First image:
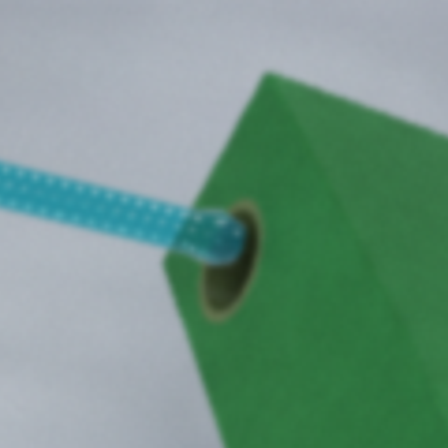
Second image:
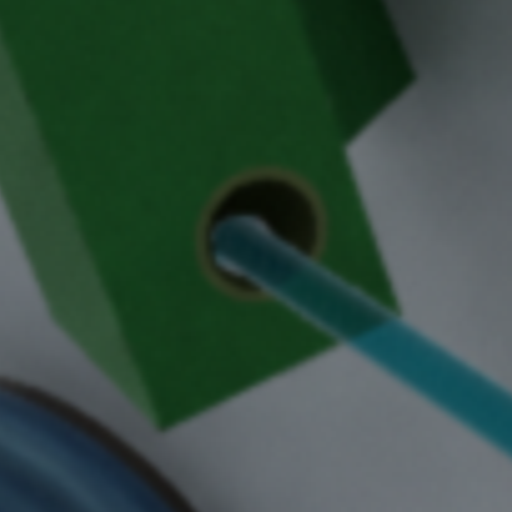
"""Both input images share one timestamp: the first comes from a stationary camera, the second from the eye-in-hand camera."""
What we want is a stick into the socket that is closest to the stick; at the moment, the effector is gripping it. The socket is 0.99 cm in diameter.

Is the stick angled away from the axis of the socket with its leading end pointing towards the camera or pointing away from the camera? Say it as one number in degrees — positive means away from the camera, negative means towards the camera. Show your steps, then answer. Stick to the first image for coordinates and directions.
Leading end at (240, 243)
20 mm back along its center line: (35, 193)
If it were straight, that would be at (40, 183)
The difference has a component of 2.2 px away from the camera
At about 3.54 px/mm, that's 2.2 / 3.54 = 0.6 mm
Its tail end leans asin(0.6 / 20) = 2° that way, so its leading end points towards the camera
Answer: -2
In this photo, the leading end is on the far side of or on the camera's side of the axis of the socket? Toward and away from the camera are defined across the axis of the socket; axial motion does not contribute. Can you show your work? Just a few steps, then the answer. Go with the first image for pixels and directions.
The first image: leading end at (240, 243), socket at (230, 260)
The second image: leading end at (229, 235), socket at (262, 234)
Let g be the gap along the axis, d the offset away from the first image's camera, and s the offset downward in the first image
s ≈ -1.8 mm
In the first image it looks -0.5 mm out along the axis: 0.9 g + 0.43 d = -0.5
In the second image it looks -2.0 mm out along the axis: 0.47 g + 0.89 d = -2.0
Solving: g = 0.7 mm, d = -2.6 mm
Answer: camera's side
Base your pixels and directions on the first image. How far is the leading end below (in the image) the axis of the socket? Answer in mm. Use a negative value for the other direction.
-1.8
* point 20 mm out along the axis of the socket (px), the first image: (34, 202)
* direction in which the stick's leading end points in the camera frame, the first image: [0.92, 0.22, 0.31]
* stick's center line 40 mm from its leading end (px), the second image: (456, 386)
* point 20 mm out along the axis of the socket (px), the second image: (355, 309)
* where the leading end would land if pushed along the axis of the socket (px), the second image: (226, 233)
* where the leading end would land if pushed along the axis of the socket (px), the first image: (248, 245)
